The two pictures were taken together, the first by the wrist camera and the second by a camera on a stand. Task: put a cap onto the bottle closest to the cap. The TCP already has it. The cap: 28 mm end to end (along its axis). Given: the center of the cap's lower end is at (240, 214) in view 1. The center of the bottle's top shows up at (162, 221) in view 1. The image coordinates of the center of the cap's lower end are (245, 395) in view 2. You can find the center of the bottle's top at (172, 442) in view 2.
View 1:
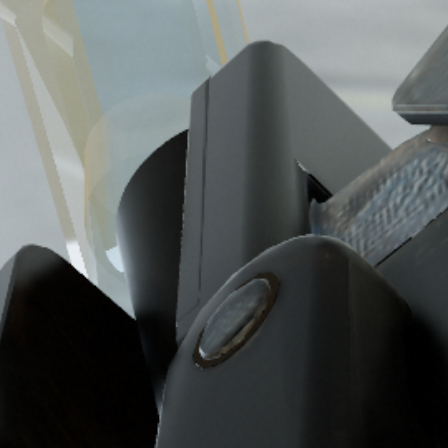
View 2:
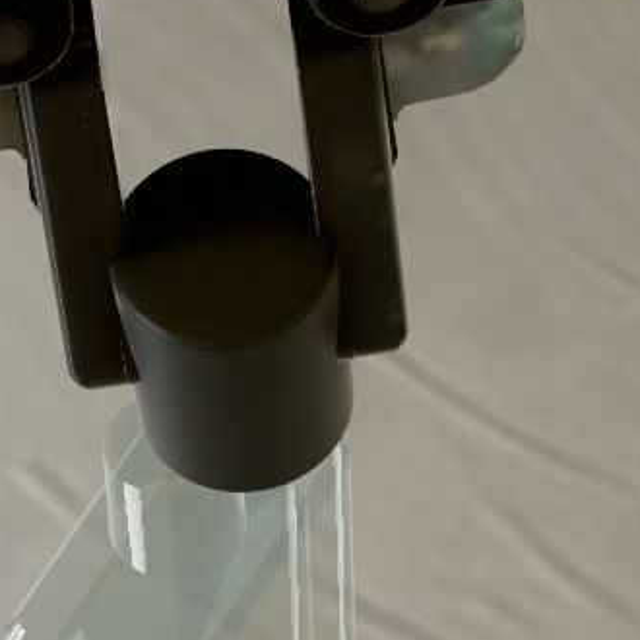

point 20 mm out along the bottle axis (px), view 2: (161, 287)
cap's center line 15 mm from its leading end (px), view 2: (232, 314)
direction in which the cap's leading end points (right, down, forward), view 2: [0.15, 0.46, 0.87]
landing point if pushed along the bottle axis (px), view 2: (247, 447)
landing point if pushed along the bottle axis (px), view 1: (233, 176)
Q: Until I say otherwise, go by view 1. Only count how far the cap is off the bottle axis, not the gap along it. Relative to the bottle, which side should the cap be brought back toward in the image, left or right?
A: Left
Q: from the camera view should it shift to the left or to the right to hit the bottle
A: to the left
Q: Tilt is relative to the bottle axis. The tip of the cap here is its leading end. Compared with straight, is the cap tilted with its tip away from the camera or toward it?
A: It's tilted with its tip toward the camera.
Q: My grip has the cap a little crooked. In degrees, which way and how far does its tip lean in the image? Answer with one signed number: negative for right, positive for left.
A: 6°
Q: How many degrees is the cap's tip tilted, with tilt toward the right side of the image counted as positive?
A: -6°
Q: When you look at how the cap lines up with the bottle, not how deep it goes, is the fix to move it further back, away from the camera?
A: Yes
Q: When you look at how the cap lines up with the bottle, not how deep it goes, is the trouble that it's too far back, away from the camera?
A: No
